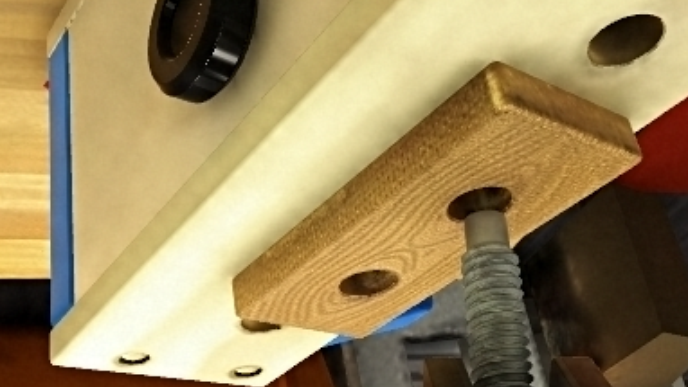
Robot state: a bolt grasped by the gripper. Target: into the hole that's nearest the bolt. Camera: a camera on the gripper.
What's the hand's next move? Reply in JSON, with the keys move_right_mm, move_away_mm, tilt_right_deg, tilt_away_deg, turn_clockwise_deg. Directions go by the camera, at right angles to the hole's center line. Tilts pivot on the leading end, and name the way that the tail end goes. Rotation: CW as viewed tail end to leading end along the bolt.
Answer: {"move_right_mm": -0.2, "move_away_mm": 0.8, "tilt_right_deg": 8, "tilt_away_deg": 1, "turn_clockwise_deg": 0}
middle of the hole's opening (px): (480, 205)
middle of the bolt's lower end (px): (484, 219)
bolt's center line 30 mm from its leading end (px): (500, 360)
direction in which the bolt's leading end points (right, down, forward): [0.00, -0.89, 0.46]
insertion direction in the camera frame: [-0.14, -0.87, 0.47]
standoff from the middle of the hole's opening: 4 mm
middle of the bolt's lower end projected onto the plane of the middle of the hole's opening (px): (480, 203)
